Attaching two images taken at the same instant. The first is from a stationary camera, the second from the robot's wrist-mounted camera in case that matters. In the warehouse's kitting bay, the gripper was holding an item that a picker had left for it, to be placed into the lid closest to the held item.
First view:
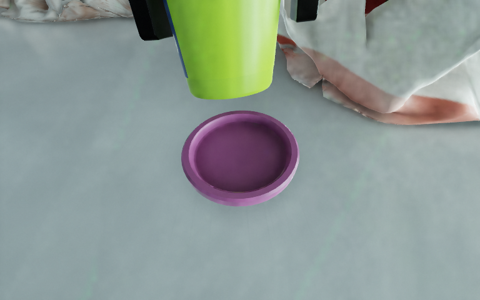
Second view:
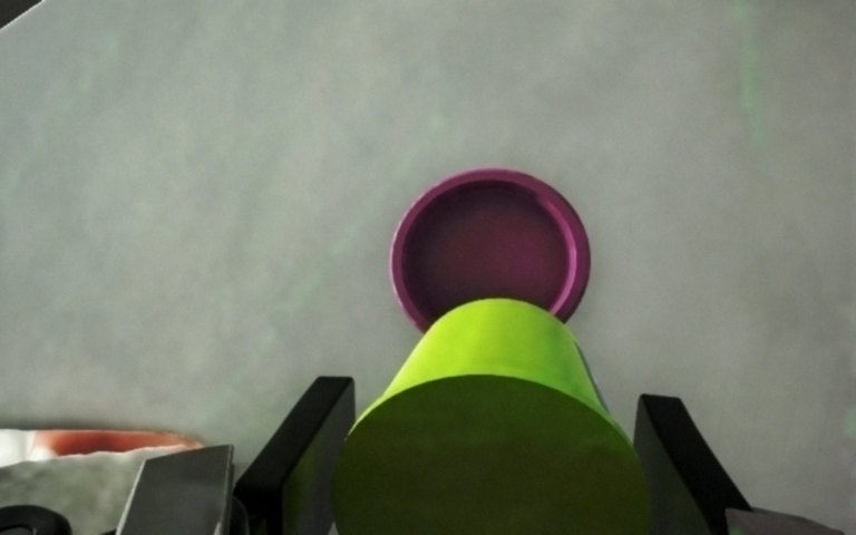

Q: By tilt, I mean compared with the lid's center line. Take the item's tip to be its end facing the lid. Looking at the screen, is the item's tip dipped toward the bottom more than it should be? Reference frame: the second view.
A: No

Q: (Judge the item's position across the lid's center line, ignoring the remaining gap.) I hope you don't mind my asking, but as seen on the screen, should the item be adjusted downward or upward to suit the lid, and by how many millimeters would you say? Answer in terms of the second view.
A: Upward, 27 mm
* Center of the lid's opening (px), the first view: (239, 147)
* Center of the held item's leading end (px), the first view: (230, 87)
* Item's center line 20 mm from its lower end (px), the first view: (224, 38)
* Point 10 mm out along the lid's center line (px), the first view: (238, 132)
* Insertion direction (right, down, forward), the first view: [0.05, 0.58, 0.82]
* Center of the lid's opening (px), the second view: (486, 259)
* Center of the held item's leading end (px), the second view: (498, 370)
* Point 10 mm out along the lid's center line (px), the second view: (481, 254)
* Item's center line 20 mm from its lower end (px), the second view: (498, 416)
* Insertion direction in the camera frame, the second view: [0.20, 0.11, 0.97]
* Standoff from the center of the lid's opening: 11 mm
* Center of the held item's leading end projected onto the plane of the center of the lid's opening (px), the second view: (502, 367)
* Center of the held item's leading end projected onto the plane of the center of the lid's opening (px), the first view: (232, 105)

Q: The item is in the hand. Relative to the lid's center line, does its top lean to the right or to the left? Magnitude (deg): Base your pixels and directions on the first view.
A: 2° left
